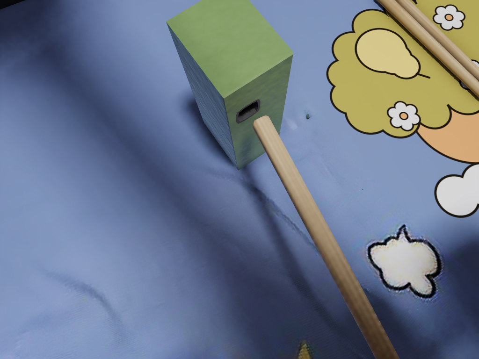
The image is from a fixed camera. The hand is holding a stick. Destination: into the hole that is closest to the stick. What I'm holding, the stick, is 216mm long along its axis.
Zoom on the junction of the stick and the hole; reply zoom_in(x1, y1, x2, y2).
zoom_in(210, 60, 340, 190)
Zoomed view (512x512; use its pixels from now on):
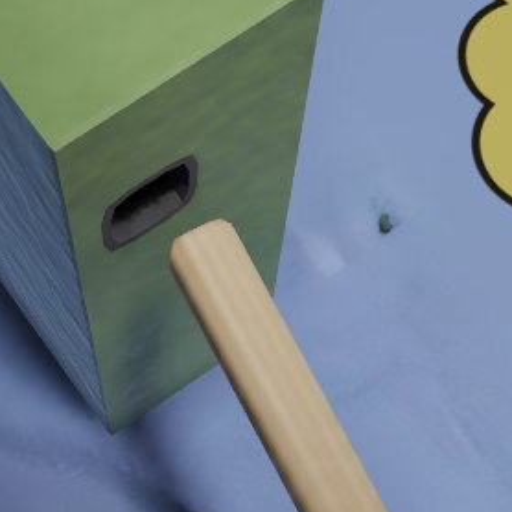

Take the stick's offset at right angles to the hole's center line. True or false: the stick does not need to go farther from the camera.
False

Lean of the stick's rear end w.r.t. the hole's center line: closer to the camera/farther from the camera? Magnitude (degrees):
1.6° farther

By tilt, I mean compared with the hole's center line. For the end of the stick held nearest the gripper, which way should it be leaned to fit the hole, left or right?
right

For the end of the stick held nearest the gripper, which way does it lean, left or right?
left

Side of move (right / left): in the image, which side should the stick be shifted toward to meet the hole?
Left

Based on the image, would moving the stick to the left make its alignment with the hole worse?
No

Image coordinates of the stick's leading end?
[195, 238]

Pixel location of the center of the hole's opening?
[150, 204]

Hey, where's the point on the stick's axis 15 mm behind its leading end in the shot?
[273, 383]

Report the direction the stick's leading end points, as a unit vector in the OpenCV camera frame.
[-0.44, -0.88, 0.19]

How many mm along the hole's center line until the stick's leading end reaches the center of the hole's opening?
6.5 mm

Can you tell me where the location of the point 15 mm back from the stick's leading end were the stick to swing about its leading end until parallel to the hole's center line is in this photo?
[295, 368]

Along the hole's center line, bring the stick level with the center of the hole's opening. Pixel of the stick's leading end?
[154, 184]

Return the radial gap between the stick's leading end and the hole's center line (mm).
3.4
